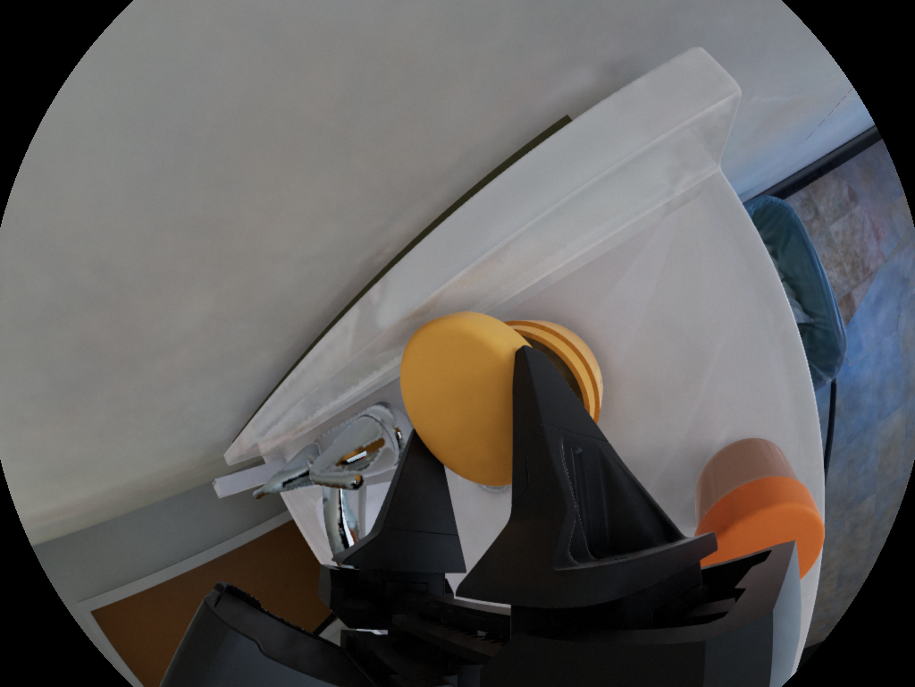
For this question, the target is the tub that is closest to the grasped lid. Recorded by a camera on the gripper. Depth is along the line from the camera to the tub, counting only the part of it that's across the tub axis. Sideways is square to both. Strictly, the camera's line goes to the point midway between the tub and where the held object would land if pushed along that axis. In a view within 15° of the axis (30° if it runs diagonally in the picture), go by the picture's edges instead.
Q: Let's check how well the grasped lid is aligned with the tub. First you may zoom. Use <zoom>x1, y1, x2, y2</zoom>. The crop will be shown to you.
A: <zoom>350, 240, 630, 520</zoom>
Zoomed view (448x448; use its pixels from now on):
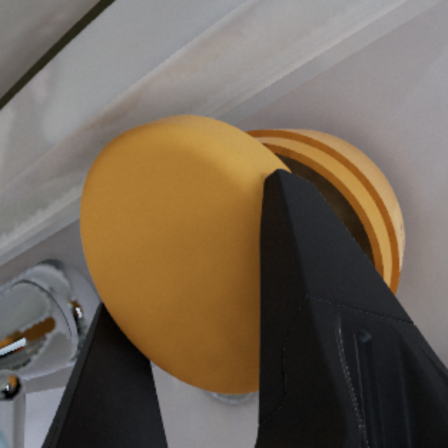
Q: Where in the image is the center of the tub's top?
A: (256, 270)
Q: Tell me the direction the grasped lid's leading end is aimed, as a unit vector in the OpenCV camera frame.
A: [0.65, -0.28, 0.71]
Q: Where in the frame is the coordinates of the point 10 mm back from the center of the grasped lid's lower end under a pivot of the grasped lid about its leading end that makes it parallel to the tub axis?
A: (184, 267)
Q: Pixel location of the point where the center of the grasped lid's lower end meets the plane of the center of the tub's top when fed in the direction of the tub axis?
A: (216, 247)
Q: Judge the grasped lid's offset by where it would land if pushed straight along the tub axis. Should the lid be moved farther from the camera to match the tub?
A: No
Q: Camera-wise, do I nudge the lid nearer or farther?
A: nearer
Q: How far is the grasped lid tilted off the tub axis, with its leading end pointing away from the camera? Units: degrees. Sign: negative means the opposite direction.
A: -10
